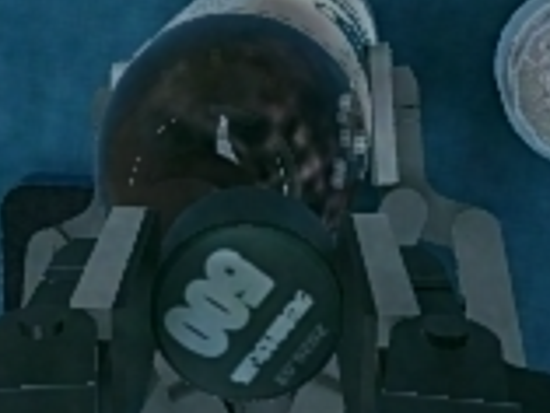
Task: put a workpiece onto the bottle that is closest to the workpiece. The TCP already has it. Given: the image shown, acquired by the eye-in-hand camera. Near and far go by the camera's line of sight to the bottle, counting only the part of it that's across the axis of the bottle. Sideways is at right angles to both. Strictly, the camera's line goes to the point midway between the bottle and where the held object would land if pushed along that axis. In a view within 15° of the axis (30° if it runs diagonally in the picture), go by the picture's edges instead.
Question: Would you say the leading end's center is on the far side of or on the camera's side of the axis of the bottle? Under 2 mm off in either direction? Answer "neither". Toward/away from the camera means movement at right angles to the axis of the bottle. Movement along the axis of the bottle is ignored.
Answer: camera's side

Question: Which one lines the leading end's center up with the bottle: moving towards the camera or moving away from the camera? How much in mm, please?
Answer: away, 14 mm
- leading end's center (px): (248, 271)
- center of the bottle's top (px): (187, 237)
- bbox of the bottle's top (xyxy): [124, 177, 250, 296]
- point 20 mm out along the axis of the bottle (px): (164, 281)
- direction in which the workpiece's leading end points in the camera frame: [0.02, -0.25, 0.97]
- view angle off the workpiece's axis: 24°
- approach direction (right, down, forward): [0.14, -0.24, 0.96]
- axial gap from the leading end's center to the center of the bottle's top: 33 mm
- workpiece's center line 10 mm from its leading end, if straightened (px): (239, 298)
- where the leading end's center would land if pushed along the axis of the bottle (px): (272, 199)
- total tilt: 7°
